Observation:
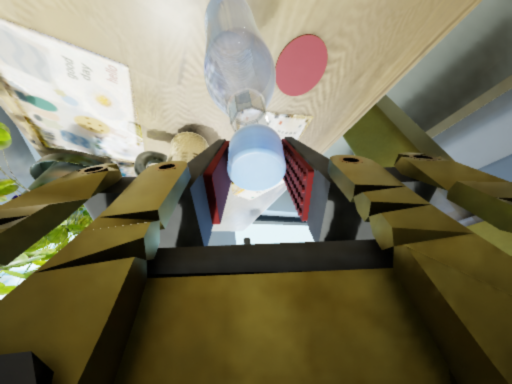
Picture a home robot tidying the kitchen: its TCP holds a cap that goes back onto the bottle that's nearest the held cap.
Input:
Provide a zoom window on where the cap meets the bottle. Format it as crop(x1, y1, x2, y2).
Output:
crop(170, 30, 310, 170)
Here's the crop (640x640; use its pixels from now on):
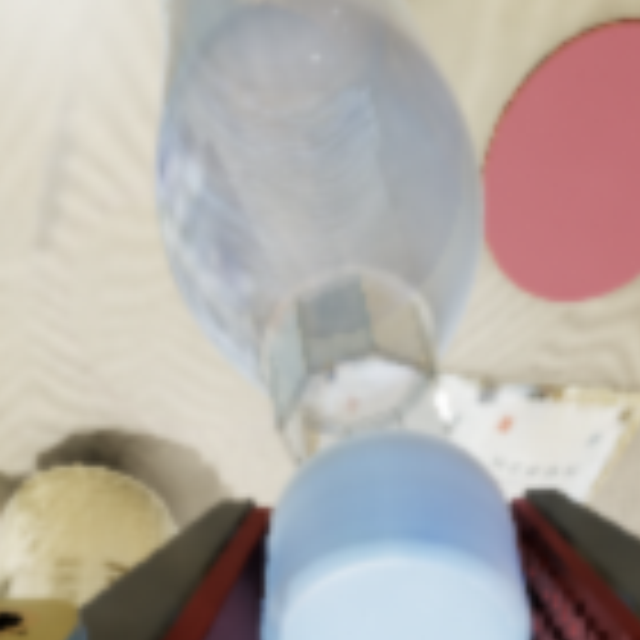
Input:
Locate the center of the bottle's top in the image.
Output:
[366, 431]
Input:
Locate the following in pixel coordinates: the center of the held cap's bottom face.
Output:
[391, 538]
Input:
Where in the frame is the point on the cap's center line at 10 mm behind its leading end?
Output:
[394, 587]
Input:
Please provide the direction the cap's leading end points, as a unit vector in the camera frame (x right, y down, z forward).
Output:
[-0.04, -0.77, 0.63]
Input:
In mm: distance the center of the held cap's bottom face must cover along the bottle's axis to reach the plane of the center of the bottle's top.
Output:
22.6 mm
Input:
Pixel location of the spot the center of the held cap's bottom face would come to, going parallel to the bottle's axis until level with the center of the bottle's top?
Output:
[368, 431]
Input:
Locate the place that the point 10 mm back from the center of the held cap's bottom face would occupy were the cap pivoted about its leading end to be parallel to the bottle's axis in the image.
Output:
[402, 594]
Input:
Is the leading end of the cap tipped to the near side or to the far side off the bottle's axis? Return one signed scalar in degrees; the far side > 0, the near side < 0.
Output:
+9
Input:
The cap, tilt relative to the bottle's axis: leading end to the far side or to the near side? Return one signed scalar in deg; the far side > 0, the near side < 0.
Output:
+9
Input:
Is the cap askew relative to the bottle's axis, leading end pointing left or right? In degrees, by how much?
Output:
5° right
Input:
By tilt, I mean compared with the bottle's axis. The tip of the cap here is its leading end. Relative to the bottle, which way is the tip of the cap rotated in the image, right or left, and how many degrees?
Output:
Right, 5 degrees
